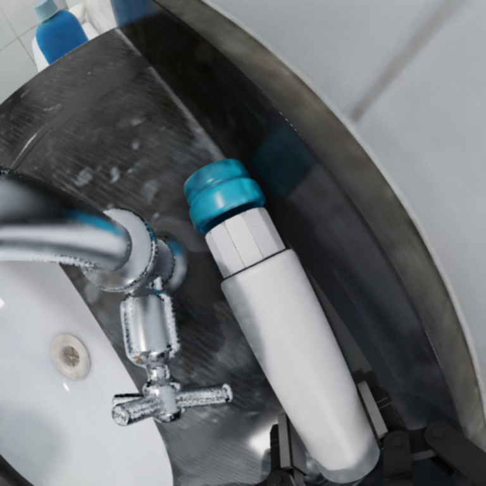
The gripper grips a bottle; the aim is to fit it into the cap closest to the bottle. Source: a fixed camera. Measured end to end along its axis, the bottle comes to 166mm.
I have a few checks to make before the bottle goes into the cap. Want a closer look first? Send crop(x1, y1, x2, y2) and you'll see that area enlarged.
crop(140, 130, 410, 400)
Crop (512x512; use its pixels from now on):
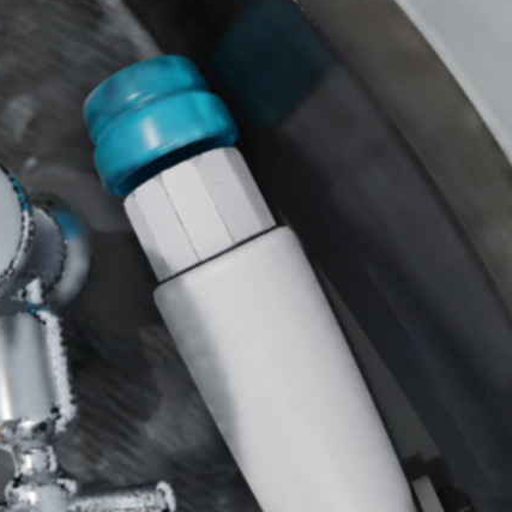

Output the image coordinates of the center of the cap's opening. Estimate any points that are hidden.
(174, 166)

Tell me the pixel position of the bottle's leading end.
(180, 177)

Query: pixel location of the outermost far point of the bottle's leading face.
(185, 187)

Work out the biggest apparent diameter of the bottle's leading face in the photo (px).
126 px

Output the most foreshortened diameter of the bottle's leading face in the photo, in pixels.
24 px

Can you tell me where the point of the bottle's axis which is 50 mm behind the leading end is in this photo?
(264, 348)

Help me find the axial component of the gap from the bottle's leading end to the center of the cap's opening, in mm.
3.9 mm

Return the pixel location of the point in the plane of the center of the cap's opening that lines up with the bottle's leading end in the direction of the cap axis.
(174, 164)

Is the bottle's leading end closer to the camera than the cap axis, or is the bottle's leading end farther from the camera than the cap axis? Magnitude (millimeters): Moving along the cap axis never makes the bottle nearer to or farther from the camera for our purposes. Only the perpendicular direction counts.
closer, 1.8 mm

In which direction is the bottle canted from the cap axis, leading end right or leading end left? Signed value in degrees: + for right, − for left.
-1
